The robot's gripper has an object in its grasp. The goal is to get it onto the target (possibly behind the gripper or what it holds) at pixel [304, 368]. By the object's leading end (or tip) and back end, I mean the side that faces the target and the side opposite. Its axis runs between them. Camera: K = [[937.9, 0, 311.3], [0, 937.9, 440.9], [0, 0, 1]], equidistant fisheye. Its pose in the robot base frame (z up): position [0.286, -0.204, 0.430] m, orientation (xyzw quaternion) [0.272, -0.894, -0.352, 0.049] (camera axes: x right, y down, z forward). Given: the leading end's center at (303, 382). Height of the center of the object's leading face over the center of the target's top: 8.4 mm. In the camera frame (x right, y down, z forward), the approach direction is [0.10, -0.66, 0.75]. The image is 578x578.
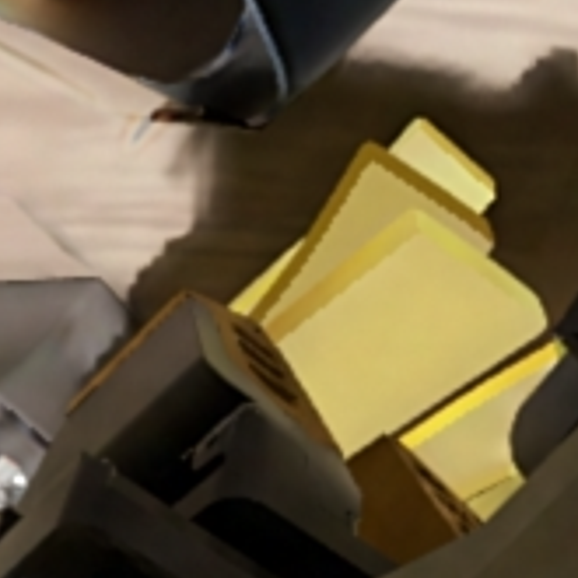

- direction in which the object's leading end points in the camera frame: [0.11, -0.67, 0.74]
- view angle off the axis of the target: 37 degrees
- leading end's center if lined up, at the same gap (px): (300, 392)
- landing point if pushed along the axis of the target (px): (308, 359)
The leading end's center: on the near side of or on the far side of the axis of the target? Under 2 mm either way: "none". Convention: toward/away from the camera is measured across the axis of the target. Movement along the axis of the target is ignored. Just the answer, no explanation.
near side
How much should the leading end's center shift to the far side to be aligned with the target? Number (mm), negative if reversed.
2.8
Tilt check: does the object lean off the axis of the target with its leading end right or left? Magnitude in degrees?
0 degrees
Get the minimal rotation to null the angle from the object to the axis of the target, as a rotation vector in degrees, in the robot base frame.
[1, 0, 0]
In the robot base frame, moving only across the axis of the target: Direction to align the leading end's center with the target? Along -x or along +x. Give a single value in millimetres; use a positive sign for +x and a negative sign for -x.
-0.8
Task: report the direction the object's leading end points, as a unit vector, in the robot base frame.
[0.01, -0.01, -1.00]
